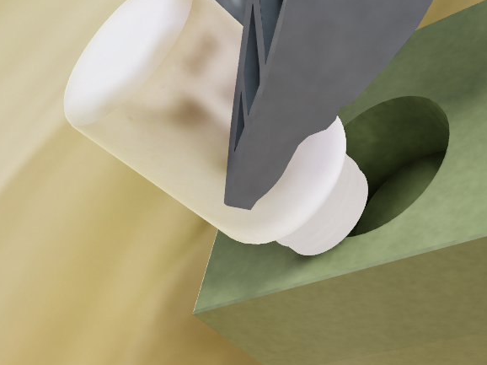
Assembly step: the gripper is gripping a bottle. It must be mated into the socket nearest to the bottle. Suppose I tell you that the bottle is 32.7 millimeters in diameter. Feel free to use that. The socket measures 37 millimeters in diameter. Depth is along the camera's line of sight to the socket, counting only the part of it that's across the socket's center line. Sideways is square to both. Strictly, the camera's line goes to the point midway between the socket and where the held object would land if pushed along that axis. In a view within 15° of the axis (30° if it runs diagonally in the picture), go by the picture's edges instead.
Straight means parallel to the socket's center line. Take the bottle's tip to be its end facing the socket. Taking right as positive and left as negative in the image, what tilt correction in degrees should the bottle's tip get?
-4°

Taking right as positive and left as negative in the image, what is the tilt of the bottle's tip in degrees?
4°

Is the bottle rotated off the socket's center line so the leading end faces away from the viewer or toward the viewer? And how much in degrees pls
Away, 1 deg
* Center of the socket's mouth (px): (373,163)
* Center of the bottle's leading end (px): (326,209)
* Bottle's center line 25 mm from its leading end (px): (245,144)
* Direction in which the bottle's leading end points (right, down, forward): [0.62, 0.52, 0.59]
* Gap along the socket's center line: 0.8 mm
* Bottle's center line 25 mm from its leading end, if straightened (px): (250,137)
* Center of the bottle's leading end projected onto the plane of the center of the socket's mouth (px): (328,211)
